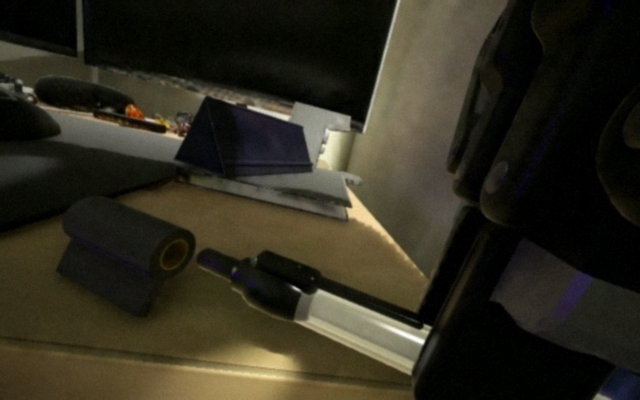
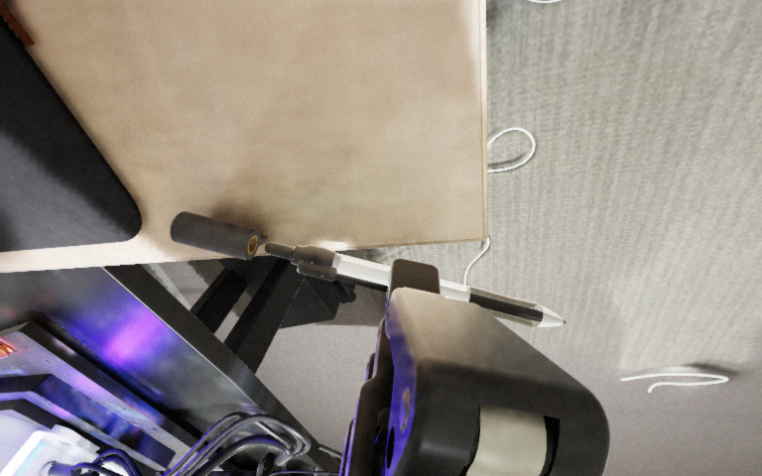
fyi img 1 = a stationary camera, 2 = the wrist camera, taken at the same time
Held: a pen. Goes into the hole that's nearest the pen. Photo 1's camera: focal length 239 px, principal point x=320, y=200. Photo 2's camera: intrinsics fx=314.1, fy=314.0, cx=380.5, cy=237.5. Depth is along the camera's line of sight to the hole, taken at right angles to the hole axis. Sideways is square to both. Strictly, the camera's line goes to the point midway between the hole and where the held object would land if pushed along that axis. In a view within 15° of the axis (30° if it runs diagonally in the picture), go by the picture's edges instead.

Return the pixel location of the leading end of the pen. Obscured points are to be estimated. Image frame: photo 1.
x=201, y=255

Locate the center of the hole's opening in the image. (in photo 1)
x=174, y=254

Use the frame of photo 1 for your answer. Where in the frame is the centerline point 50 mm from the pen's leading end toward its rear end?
x=369, y=329

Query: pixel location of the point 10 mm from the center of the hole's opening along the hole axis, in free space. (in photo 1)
x=202, y=266

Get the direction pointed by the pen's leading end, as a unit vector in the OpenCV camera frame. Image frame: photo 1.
[-0.92, -0.28, 0.27]

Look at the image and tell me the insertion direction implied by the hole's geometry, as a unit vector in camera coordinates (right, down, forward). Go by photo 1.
[-0.92, -0.28, 0.26]

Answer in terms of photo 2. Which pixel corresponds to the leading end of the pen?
x=266, y=247

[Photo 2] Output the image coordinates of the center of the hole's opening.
x=252, y=244

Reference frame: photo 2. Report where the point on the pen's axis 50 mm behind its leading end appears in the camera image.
x=369, y=272

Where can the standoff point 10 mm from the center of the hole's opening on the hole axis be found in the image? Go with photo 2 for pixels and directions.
x=272, y=249

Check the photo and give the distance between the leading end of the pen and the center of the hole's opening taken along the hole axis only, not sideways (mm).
7.5 mm

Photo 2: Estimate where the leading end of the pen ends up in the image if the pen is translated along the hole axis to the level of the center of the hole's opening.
x=251, y=243

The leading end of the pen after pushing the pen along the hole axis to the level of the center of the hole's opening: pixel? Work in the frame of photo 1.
x=181, y=247

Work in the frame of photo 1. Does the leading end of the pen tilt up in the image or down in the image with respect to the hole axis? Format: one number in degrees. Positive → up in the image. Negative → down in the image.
0

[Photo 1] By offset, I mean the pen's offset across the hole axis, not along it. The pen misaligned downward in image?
No

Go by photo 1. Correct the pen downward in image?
Yes

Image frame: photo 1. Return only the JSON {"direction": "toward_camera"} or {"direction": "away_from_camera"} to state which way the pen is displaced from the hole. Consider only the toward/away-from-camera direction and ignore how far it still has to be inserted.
{"direction": "away_from_camera"}

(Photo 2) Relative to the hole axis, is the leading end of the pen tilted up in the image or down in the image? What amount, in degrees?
0 degrees
